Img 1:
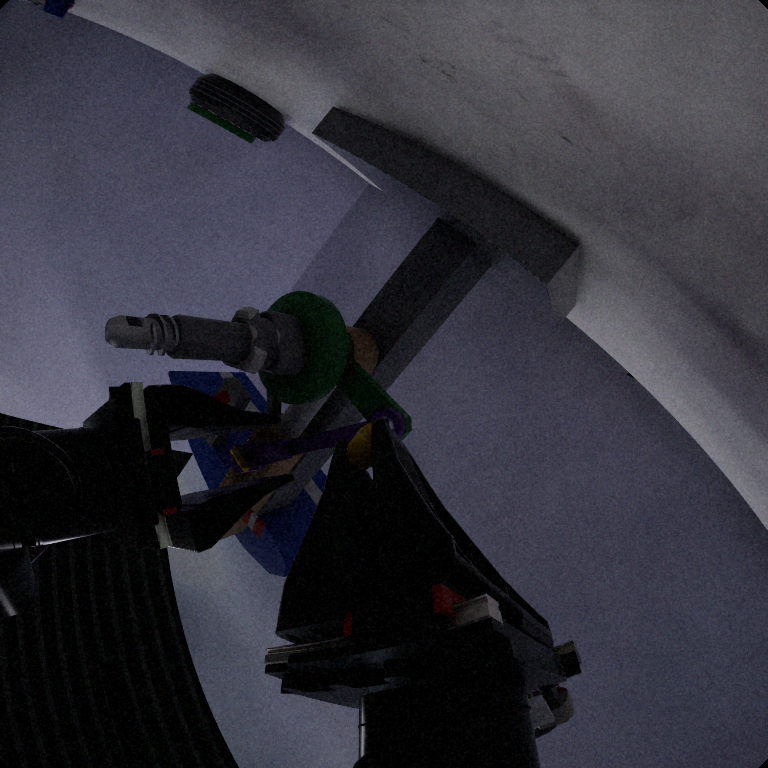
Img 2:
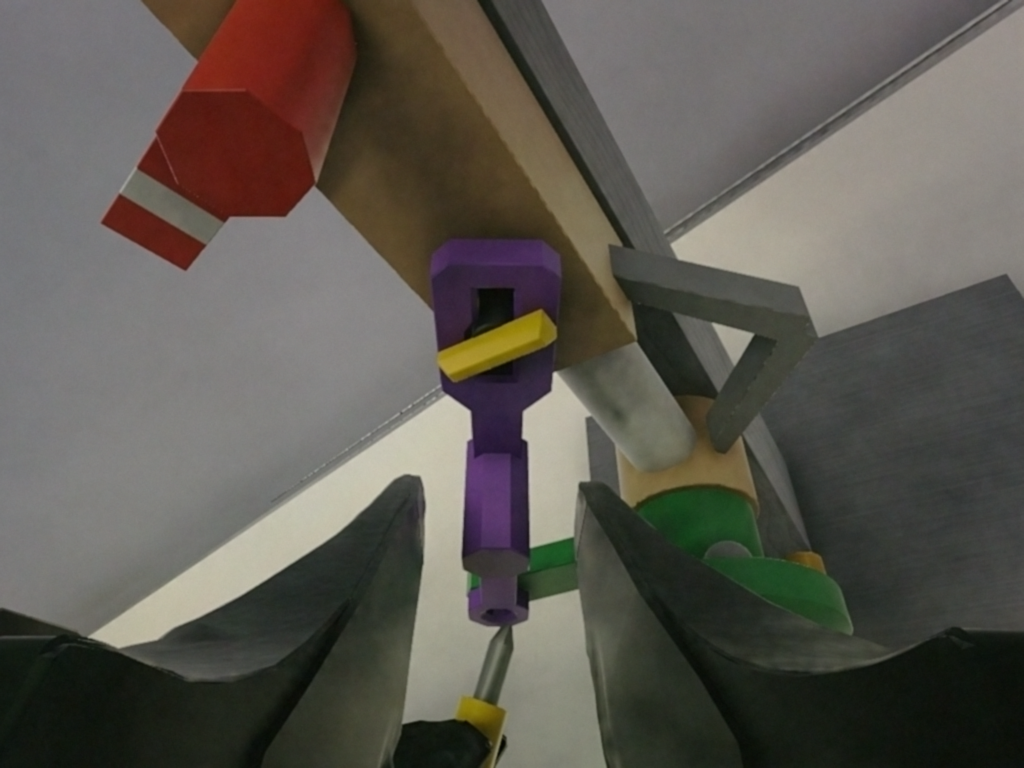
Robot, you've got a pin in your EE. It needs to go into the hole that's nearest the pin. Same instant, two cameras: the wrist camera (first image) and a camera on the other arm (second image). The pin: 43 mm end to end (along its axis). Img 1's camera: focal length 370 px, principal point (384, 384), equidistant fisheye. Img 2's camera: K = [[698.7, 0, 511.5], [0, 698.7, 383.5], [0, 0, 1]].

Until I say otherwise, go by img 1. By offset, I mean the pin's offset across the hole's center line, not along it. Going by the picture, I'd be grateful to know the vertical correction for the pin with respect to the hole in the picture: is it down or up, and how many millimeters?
Down, 2.8 mm

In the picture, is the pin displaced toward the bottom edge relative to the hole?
No

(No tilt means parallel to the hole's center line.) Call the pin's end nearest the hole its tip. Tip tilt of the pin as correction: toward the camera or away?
As correction, the tip should be tilted 13.5° toward the camera.

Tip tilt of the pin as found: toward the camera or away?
As found, the tip is tilted 13.5° away from the camera.

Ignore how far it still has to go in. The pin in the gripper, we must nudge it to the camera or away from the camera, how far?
Away from the camera, 1.0 mm.

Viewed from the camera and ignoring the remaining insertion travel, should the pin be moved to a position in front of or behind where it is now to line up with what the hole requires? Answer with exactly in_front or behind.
behind

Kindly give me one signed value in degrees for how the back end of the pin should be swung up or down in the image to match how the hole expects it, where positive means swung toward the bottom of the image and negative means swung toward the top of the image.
-16.7°
